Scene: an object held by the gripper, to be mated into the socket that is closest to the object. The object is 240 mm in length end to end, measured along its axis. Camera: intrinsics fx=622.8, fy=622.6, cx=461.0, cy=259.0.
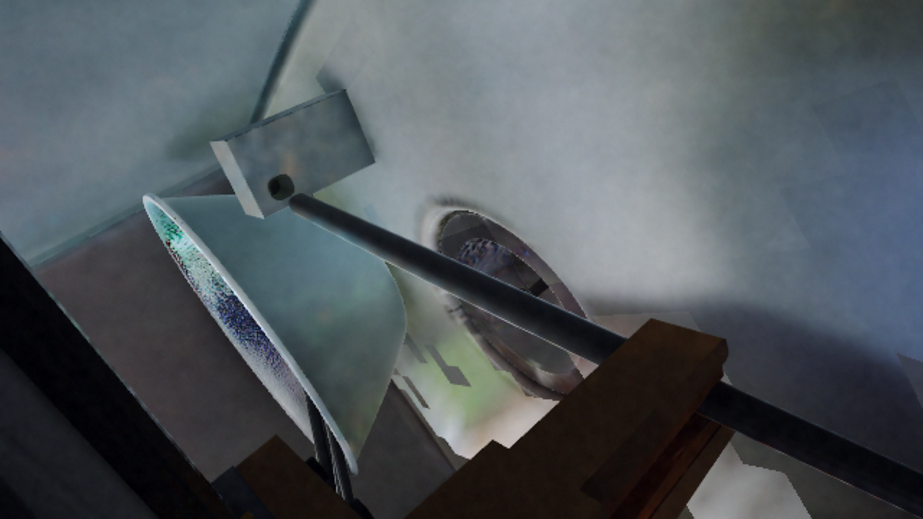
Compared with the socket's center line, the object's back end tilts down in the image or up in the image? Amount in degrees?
down, 6 degrees
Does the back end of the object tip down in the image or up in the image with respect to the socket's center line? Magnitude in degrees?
down, 6 degrees
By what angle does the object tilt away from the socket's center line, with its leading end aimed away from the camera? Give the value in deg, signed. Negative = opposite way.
-1
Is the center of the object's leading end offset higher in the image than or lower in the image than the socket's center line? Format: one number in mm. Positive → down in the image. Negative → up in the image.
5.4
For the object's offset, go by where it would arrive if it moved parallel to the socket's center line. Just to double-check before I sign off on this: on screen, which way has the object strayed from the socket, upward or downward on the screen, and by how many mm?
Downward, 5.4 mm
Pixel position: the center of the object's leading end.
(298, 202)
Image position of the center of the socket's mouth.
(281, 187)
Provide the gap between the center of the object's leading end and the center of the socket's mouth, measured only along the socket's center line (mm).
27.9 mm
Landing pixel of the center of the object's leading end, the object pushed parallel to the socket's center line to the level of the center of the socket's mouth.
(275, 198)
